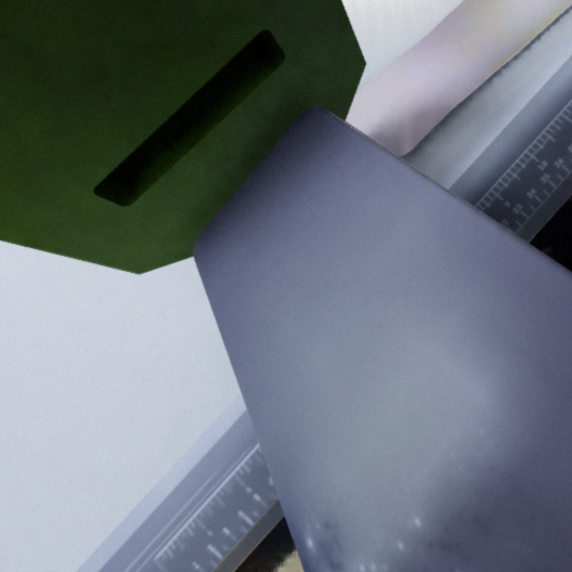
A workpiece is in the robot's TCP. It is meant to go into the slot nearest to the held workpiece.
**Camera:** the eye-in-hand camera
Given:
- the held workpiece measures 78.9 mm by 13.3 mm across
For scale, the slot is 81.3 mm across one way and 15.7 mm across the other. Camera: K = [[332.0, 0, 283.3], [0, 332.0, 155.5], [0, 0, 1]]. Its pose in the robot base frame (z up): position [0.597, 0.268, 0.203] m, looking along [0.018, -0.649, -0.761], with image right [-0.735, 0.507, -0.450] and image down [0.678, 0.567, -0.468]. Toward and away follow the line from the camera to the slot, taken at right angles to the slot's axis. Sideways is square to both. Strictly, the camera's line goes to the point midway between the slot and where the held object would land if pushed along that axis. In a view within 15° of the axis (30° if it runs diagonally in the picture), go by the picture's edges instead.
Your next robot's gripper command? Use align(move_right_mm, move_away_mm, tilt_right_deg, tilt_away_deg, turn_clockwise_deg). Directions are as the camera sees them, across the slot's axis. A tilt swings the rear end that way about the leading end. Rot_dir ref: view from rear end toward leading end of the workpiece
align(-7.5, -34.6, 0, 9, 8)
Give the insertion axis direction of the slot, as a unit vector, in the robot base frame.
[0.00, -1.00, 0.00]
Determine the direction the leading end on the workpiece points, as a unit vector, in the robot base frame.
[0.02, -0.99, -0.15]
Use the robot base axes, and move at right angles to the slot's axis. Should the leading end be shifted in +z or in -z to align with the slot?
+z
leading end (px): (258, 180)
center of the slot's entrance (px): (193, 122)
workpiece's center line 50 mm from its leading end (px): (324, 268)
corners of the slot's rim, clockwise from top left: (89, 192), (266, 25), (287, 58), (127, 208)
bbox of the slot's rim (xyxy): [89, 25, 287, 208]
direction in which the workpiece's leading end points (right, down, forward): [-0.45, -0.48, 0.75]
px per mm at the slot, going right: 2.9
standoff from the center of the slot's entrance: 9.9 mm
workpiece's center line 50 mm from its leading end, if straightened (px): (330, 277)
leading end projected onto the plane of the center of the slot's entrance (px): (247, 166)
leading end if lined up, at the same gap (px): (202, 137)
